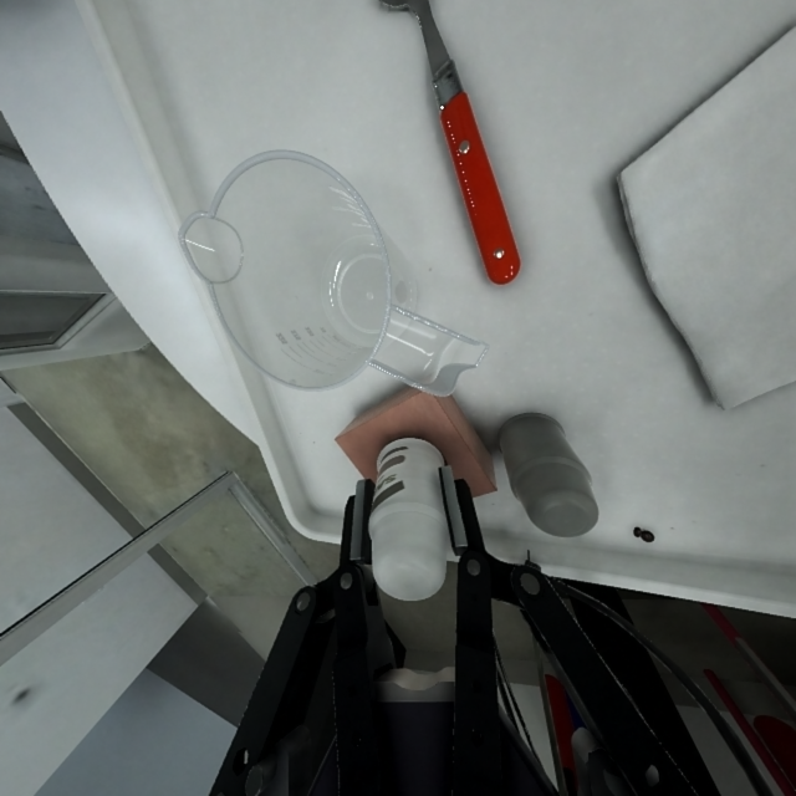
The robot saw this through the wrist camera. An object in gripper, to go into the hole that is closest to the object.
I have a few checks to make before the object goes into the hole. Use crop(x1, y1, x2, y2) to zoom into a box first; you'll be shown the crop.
crop(260, 350, 540, 630)
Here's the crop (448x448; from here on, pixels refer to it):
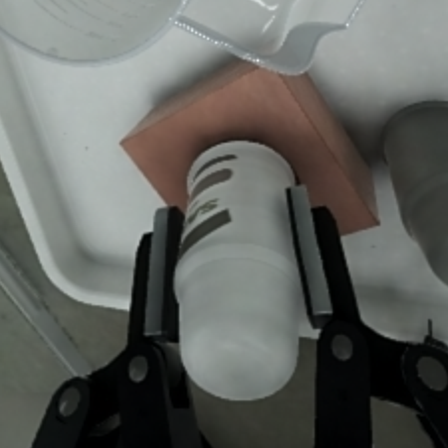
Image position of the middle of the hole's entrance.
(245, 187)
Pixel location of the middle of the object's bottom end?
(240, 183)
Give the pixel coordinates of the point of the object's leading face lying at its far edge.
(228, 222)
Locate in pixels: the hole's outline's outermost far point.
(231, 226)
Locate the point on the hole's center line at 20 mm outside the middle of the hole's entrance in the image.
(234, 219)
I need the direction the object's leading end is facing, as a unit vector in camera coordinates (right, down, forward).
[0.06, -0.39, 0.92]
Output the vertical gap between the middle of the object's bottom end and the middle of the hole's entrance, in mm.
6.7
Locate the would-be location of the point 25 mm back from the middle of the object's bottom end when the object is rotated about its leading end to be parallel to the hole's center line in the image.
(225, 227)
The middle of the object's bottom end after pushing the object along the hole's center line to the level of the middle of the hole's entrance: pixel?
(244, 174)
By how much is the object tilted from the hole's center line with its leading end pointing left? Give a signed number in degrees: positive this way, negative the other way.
12
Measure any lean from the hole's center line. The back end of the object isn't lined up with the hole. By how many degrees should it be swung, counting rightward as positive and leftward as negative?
-12°
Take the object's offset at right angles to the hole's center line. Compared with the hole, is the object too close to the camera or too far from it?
Too close
